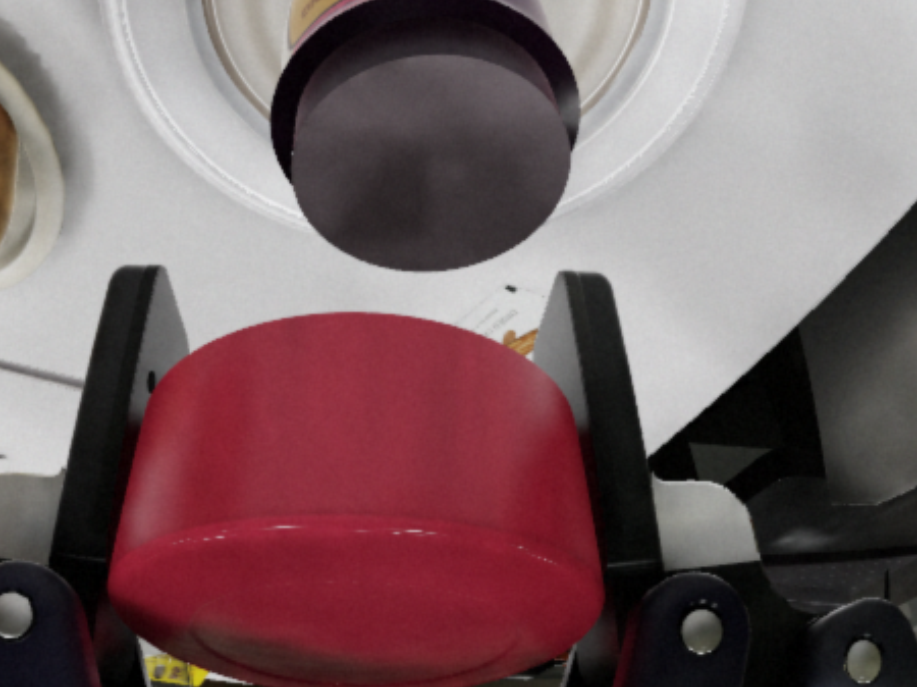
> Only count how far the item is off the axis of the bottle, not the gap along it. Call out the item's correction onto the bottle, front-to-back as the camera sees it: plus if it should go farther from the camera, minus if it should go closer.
-5 mm
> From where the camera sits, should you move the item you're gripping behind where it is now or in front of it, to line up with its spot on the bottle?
In front
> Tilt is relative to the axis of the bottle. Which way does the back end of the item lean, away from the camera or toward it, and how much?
Toward the camera, 5 degrees.
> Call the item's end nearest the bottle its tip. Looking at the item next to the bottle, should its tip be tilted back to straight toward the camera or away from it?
Its tip should be tilted back toward the camera.
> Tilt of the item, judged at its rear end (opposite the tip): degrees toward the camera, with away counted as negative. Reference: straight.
5°
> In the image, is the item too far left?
Yes
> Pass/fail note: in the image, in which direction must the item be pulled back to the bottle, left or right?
Right
